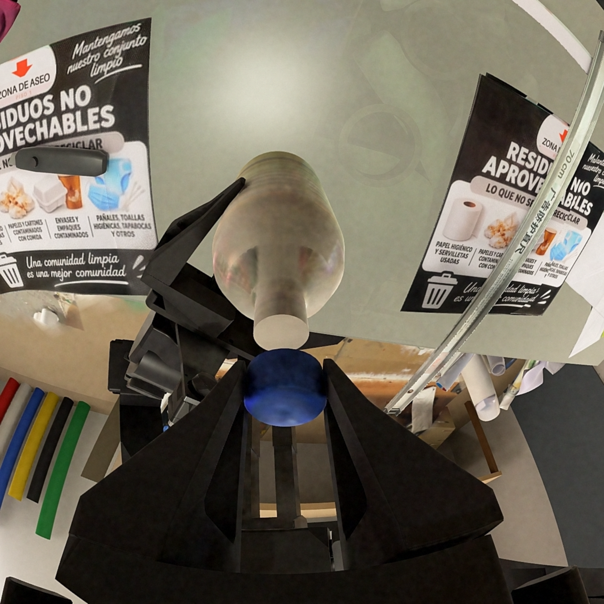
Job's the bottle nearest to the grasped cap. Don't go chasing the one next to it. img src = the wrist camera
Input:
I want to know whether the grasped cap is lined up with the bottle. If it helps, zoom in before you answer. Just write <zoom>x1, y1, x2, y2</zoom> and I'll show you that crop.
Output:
<zoom>190, 240, 390, 440</zoom>
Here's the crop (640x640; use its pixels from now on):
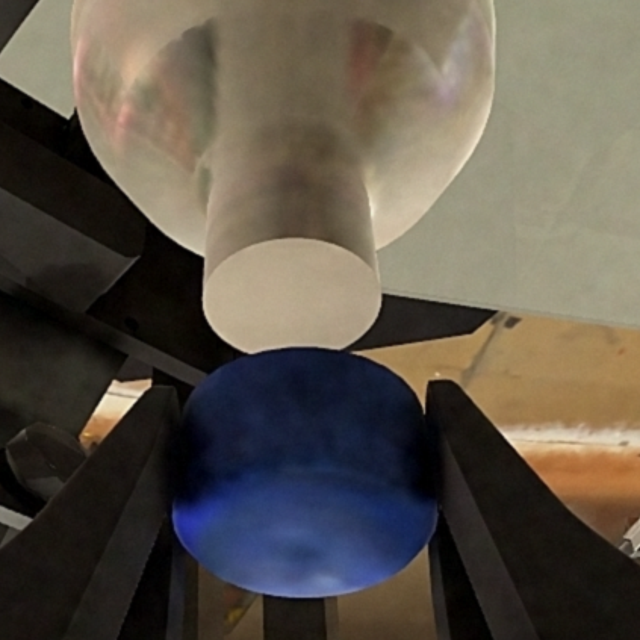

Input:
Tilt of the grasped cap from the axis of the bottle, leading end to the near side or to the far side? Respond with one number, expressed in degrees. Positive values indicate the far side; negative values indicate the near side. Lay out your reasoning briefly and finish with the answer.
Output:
If it were straight, the grasped cap would be seen about 55° from end-on
It's seen about 50° from end-on
Its tail end leans 55 - 50 = 5° to the near side, so its leading end points to the far side
=> 5

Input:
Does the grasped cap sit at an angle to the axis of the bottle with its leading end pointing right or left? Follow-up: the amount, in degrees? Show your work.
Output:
Leading end at [303, 431]
10 mm back along its center line: [304, 501]
If it were straight, that would be at [307, 505]
The difference has a component of 2.2 px left
At about 9.17 px/mm, that's 2.2 / 9.17 = 0.2 mm
Its tail end leans asin(0.2 / 10) = 1° that way, so its leading end points right
=> 1° right

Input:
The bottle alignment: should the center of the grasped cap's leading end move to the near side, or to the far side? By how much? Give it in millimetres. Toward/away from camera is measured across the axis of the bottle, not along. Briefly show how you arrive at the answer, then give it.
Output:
Leading end at [303, 431], bottle at [292, 303]
Gap along the axis ≈ 23.1 mm
Pushed straight on, it lands at [296, 288]
Its miss has a component of 15.2 px to the near side
Scale that way ≈ 5.14 px/mm
Offset = 15.2 / 5.14 = 3.0 mm
=> 3.0 mm to the far side

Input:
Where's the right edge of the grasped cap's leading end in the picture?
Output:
[425, 427]

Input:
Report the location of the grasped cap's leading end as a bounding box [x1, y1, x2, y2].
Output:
[182, 346, 424, 501]

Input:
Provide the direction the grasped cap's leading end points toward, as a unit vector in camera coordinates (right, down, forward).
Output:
[-0.05, -0.59, 0.81]
